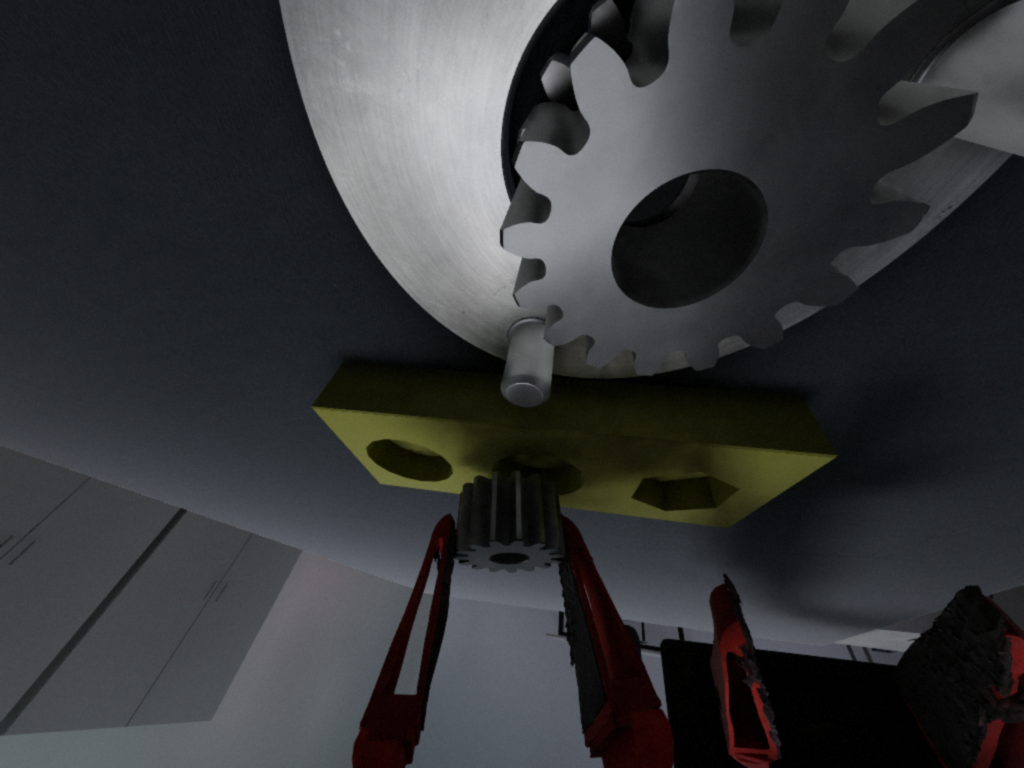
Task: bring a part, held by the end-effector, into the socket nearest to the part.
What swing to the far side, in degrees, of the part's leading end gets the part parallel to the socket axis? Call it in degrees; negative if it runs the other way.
-3
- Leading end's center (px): (509, 493)
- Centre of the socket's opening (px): (537, 477)
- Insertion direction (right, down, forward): [0.15, -0.75, 0.65]
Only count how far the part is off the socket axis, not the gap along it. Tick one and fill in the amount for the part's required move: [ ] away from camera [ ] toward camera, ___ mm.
Away from camera, 3 mm
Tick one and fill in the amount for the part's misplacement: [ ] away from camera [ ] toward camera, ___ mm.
Toward camera, 3 mm
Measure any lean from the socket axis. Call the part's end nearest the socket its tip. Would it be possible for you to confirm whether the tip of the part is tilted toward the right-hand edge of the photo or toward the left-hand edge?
It is tilted toward the left-hand edge.
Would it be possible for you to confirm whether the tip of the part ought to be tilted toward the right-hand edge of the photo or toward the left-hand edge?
It ought to be tilted toward the right-hand edge.
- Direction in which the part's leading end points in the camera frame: [-0.01, -0.72, 0.70]
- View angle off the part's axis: 66°
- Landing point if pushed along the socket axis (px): (513, 470)
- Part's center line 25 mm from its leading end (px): (509, 557)
